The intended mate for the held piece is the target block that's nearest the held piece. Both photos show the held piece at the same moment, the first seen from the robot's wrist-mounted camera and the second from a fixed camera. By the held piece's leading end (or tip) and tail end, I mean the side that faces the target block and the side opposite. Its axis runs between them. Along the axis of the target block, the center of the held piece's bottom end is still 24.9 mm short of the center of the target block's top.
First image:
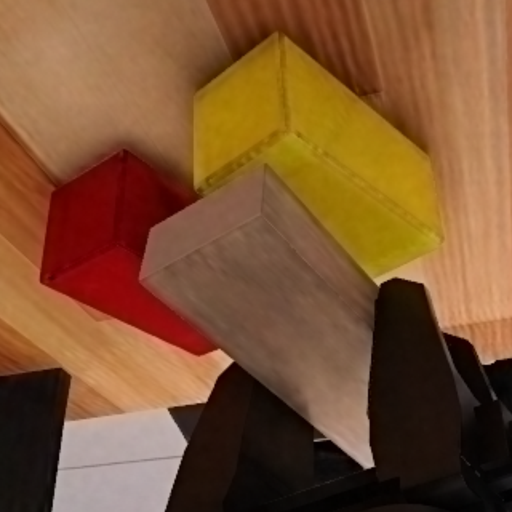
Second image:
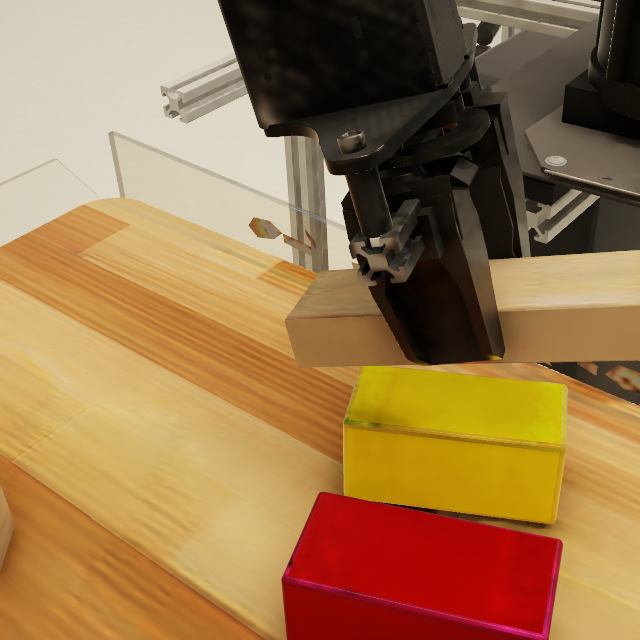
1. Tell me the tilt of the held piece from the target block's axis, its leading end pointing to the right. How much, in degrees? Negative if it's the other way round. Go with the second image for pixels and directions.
12
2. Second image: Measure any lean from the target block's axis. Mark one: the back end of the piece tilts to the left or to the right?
left
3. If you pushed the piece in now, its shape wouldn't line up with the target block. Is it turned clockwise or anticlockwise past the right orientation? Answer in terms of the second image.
It's turned clockwise past it.
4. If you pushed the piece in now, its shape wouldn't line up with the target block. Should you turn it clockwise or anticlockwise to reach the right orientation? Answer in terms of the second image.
Turn it anticlockwise.
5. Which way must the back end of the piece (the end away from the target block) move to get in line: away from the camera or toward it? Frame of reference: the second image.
Toward it
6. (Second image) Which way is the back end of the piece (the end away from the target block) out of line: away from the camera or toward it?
Away from the camera
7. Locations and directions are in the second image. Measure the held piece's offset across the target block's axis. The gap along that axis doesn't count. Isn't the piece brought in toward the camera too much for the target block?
Yes
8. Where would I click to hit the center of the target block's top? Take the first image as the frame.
[328, 222]
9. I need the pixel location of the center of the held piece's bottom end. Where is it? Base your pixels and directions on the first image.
[337, 325]
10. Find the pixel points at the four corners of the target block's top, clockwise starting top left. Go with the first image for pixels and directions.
[190, 193], [286, 130], [449, 247], [358, 289]
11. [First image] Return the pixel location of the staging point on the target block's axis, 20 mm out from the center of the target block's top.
[334, 297]
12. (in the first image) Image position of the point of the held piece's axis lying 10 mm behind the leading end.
[337, 361]
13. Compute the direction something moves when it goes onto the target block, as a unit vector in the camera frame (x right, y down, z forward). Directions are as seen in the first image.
[-0.04, -0.86, 0.50]
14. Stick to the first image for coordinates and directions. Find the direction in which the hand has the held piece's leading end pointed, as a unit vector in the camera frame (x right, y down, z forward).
[0.02, -0.72, 0.69]
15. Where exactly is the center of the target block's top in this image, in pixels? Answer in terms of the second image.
[457, 401]
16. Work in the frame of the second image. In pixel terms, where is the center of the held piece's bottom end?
[472, 336]
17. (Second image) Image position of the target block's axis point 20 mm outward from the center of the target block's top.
[460, 344]
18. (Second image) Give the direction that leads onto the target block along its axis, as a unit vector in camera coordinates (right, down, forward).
[0.05, 0.81, 0.58]
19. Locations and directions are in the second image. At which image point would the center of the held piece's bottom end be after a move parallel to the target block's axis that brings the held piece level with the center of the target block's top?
[468, 408]
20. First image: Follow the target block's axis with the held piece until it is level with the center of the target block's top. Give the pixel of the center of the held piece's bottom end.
[329, 231]
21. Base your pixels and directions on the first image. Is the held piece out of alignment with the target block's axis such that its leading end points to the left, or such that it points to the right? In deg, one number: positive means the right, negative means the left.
3
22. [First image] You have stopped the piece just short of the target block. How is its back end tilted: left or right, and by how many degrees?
Left, 3°
